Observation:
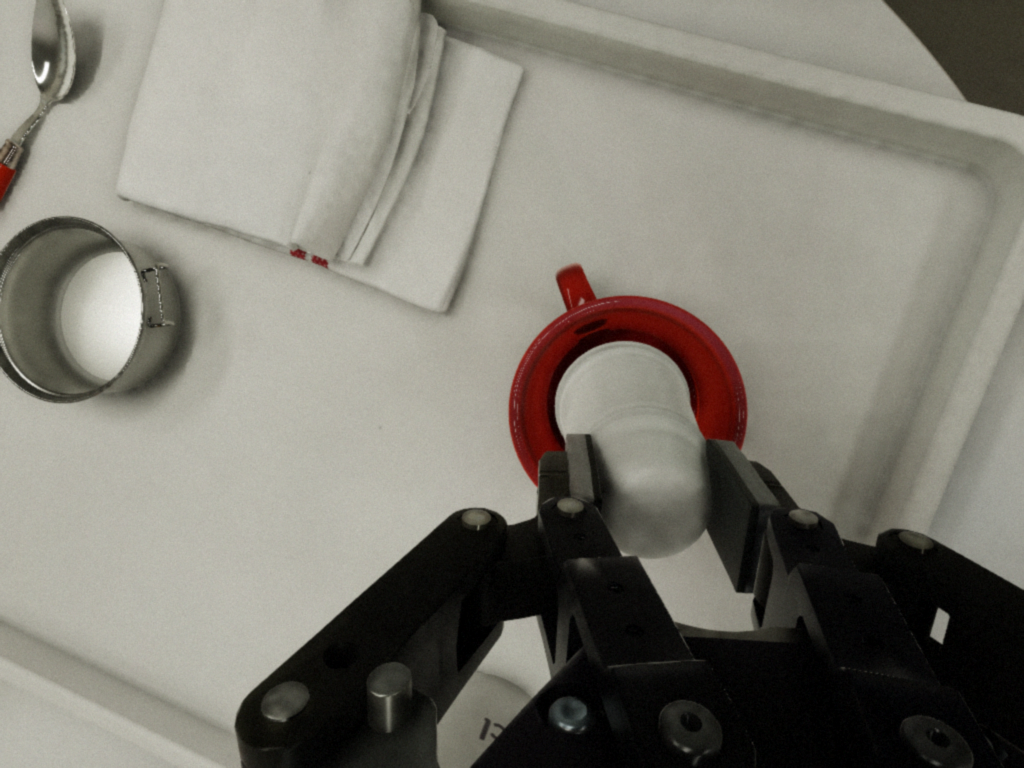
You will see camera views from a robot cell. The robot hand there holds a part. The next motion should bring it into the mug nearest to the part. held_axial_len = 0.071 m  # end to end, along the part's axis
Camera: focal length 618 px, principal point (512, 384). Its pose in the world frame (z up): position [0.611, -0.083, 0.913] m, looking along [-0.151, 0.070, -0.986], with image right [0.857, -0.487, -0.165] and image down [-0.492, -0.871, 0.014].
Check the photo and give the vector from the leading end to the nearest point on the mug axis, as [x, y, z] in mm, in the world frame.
[-0.8, -4.9, 0.0]

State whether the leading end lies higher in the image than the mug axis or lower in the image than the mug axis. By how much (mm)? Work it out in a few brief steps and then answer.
Leading end at (621, 404), mug at (625, 413)
Gap along the axis ≈ 28.7 mm
Pushed straight in, it lands at (620, 401)
Its miss has a component of 11.9 px toward the top of the picture
Scale that way ≈ 2.57 px/mm
Offset = 11.9 / 2.57 = 4.6 mm
Answer: 4.6 mm higher

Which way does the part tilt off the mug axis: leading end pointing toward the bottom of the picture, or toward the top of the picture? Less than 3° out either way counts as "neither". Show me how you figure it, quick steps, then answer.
Leading end at (621, 404)
50 mm back along its center line: (644, 474)
If it were straight, that would be at (623, 413)
The difference has a component of 61.9 px toward the bottom of the picture
At about 3.75 px/mm, that's 61.9 / 3.75 = 16.5 mm
Its rear end leans asin(16.5 / 50) = 19° that way, so its leading end points toward the top of the picture
Answer: up

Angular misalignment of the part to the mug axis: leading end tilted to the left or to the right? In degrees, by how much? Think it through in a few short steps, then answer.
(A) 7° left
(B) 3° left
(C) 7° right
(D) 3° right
Leading end at (621, 404)
50 mm back along its center line: (644, 474)
If it were straight, that would be at (623, 413)
The difference has a component of 22.4 px to the right
At about 3.83 px/mm, that's 22.4 / 3.83 = 5.8 mm
Its rear end leans asin(5.8 / 50) = 7° that way, so its leading end points to the left
Answer: A

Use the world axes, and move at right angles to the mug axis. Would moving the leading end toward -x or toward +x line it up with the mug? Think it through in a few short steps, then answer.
Move to the right ≈ 1.7 mm, along [0.87, -0.49, 0.00]
Move toward the bottom of the picture ≈ 4.6 mm, along [-0.49, -0.87, 0.00]
x: 1.7 × 0.87 + 4.6 × -0.49 = -0.8 mm
Answer: -x

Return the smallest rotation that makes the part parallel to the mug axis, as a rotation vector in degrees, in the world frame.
[-20, 4, 0]
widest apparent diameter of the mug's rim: 216 px
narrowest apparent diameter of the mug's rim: 208 px
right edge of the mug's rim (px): (736, 414)
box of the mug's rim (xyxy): [520, 308, 735, 517]
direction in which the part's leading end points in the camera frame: [0.04, -0.34, 0.94]
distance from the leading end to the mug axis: 5.0 mm
